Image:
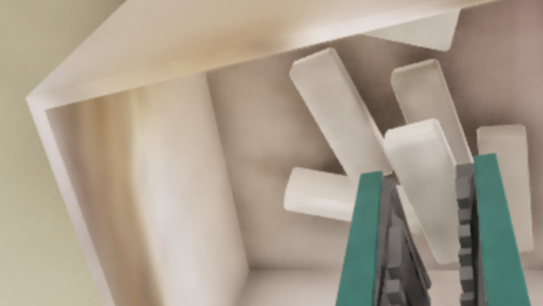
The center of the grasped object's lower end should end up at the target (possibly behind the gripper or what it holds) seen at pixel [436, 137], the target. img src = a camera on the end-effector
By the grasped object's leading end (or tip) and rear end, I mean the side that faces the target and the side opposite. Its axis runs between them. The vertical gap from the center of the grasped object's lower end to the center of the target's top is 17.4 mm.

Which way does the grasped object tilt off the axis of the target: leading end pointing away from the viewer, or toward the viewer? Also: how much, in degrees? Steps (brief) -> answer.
Leading end at (438, 184)
10 mm back along its center line: (438, 221)
If it were straight, that would be at (437, 218)
The difference has a component of 3.7 px away from the viewer
At about 4.31 px/mm, that's 3.7 / 4.31 = 0.9 mm
Its rear end leans asin(0.9 / 10) = 5° that way, so its leading end points toward the viewer
Answer: 5 degrees toward

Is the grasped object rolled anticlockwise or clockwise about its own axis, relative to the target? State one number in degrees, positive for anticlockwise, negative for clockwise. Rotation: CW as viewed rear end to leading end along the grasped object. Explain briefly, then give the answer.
Across its leading end, its midline runs from (412, 190) to (463, 178)
Matched to the target, that would run from (412, 190) to (463, 179)
So it's rolled about 1° anticlockwise
Answer: 1
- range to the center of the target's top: 15.9 cm
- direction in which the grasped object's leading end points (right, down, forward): [0.09, -0.52, 0.85]
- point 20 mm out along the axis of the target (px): (434, 194)
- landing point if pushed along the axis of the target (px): (439, 136)
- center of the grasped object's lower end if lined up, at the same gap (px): (434, 186)
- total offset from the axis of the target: 0.7 mm
